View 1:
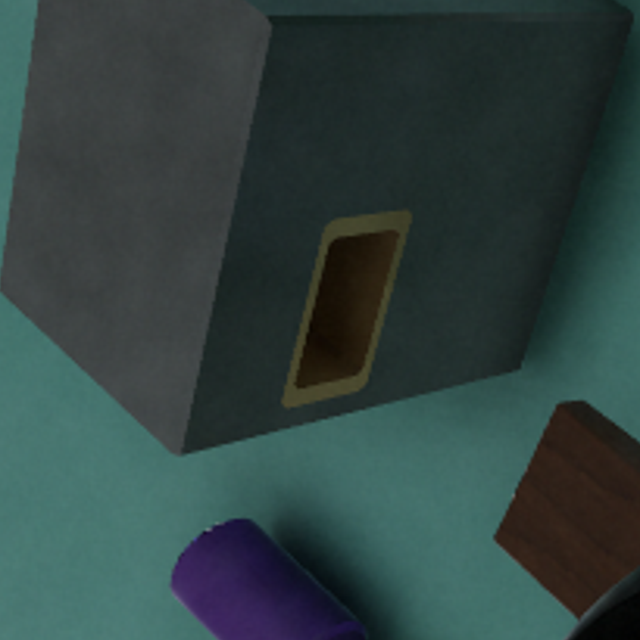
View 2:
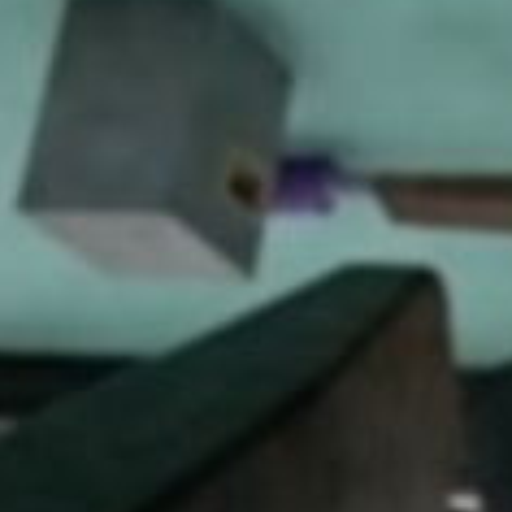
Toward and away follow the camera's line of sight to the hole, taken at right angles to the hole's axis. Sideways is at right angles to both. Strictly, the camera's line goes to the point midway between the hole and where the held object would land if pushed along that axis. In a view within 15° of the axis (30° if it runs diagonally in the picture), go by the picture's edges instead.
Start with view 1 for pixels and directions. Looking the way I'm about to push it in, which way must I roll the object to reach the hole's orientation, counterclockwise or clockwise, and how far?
Counterclockwise, 9°.

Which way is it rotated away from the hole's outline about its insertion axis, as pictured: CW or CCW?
CW

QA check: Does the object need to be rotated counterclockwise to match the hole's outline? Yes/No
Yes

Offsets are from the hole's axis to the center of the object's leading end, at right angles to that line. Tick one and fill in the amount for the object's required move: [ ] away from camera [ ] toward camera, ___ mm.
Away from camera, 3 mm

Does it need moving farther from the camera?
Yes.

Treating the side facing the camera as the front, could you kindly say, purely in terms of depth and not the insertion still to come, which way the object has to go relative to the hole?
Toward the back
